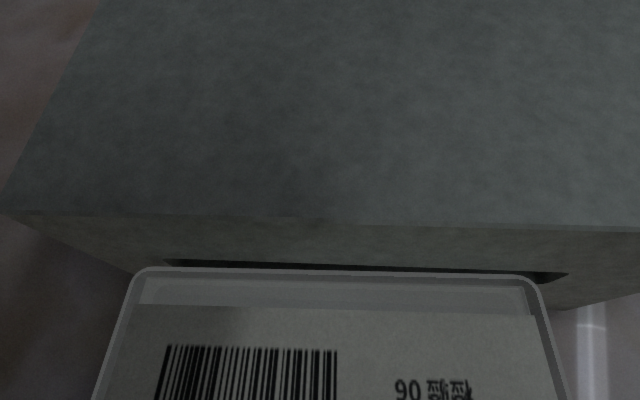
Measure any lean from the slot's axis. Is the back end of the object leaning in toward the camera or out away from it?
toward
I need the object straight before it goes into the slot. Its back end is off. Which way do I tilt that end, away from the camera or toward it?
Away from the camera.
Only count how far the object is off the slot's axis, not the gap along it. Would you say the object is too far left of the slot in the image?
Yes
